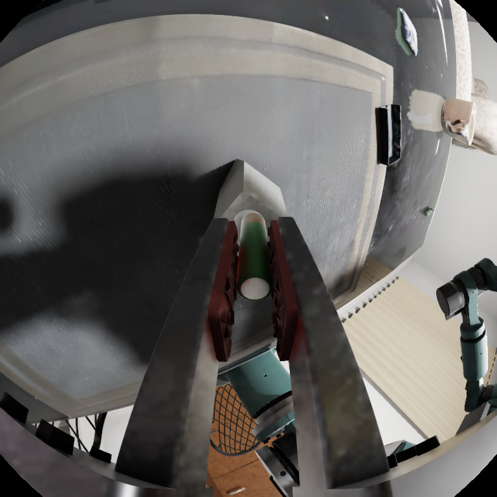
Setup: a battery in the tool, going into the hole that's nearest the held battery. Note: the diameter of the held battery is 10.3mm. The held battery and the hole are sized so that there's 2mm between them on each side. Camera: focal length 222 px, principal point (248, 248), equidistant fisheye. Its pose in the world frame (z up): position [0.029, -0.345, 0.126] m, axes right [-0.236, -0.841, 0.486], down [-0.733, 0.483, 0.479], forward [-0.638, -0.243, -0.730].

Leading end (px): (253, 222)
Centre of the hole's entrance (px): (248, 222)
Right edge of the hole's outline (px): (263, 222)
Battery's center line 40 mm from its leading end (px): (254, 279)
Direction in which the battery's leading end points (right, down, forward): [0.01, -0.50, 0.86]
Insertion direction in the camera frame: [-0.01, -0.66, 0.76]
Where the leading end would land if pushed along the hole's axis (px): (252, 215)

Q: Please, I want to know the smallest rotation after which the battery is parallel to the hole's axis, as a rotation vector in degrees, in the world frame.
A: [-2, -9, 5]

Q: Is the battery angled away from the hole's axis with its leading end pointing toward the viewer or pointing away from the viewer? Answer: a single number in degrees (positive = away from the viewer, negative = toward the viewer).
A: +10.8

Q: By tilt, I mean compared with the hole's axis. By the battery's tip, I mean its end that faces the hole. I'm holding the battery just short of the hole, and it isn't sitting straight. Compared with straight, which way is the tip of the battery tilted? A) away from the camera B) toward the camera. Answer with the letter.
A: A

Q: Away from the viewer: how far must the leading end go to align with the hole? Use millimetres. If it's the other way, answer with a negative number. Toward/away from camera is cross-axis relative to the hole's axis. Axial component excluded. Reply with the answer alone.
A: +3.8

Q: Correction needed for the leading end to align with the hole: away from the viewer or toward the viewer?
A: Away

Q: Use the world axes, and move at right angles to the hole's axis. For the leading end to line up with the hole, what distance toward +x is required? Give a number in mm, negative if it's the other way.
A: -3.3

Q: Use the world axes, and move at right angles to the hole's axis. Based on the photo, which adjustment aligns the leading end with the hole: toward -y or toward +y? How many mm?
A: +y, 2.4 mm

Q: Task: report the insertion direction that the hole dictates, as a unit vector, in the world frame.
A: [0.00, -0.49, -0.87]
